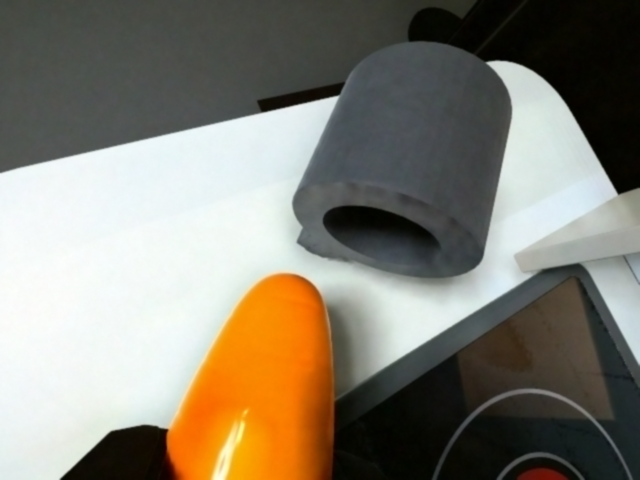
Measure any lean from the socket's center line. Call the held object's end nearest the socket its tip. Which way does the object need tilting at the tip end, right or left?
Right
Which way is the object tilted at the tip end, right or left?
Left
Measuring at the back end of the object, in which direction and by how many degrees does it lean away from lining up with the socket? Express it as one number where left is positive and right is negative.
-8.4°
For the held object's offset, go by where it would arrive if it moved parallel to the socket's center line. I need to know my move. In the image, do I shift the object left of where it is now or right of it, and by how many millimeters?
Right of it, 18 mm
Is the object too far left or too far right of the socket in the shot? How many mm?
Left, 18 mm
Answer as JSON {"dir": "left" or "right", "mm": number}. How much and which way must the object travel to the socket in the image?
{"dir": "right", "mm": 18}
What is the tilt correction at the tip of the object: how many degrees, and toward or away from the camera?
4.9° away from the camera
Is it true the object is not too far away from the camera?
Yes
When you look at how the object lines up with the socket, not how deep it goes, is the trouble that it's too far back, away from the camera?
No
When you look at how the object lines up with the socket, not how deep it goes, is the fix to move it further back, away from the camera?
Yes
